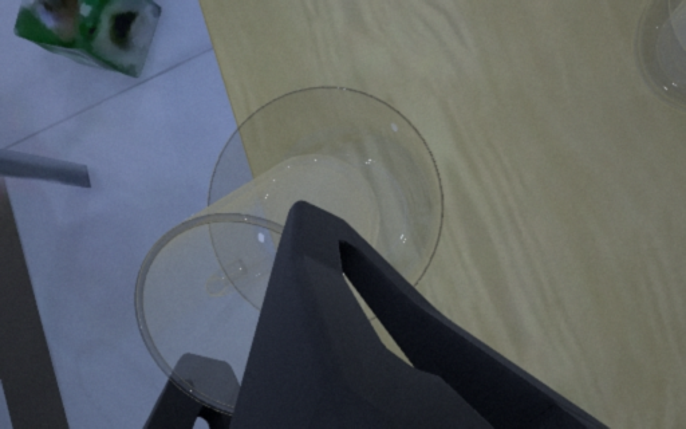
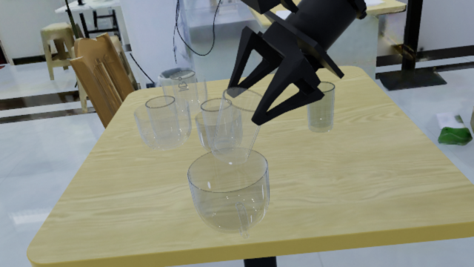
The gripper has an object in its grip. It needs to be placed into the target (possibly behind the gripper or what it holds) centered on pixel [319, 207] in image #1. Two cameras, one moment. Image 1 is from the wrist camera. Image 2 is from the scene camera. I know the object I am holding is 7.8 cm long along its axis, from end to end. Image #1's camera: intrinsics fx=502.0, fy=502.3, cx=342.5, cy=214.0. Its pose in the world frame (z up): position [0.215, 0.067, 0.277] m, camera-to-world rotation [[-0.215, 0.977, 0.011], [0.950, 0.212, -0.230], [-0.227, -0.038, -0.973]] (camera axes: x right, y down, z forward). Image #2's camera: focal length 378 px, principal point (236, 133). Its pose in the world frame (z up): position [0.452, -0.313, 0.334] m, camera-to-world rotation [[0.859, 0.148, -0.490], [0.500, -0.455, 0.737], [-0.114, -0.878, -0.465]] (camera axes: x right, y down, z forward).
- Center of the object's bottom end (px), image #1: (317, 214)
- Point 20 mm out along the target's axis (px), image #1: (304, 204)
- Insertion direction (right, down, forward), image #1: [0.23, 0.04, 0.97]
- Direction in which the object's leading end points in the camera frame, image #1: [0.18, -0.32, 0.93]
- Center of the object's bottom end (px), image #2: (229, 153)
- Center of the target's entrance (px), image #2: (227, 168)
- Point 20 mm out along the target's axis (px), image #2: (225, 154)
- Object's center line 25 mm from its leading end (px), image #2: (234, 136)
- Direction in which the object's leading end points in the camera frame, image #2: [-0.25, 0.82, 0.52]
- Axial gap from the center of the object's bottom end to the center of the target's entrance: 18.9 mm
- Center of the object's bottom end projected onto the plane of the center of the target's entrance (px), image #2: (231, 166)
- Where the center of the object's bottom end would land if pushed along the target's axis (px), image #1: (330, 216)
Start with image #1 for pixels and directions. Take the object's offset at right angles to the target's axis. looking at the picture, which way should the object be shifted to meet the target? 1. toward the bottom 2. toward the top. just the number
2
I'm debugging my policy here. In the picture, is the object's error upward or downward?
Downward
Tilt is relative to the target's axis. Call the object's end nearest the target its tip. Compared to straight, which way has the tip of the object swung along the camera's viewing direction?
Away from the camera
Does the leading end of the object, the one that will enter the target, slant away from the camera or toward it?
away
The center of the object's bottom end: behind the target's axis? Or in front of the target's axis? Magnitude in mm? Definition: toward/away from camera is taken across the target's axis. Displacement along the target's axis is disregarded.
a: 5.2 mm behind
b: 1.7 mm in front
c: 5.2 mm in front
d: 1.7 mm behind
c
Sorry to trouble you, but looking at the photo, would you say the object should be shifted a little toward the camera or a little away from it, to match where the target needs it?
away
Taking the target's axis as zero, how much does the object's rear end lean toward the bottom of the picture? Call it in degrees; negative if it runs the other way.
21
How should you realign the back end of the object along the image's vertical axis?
Tilt it up
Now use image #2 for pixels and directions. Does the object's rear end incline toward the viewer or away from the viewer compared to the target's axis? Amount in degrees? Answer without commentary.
7° toward
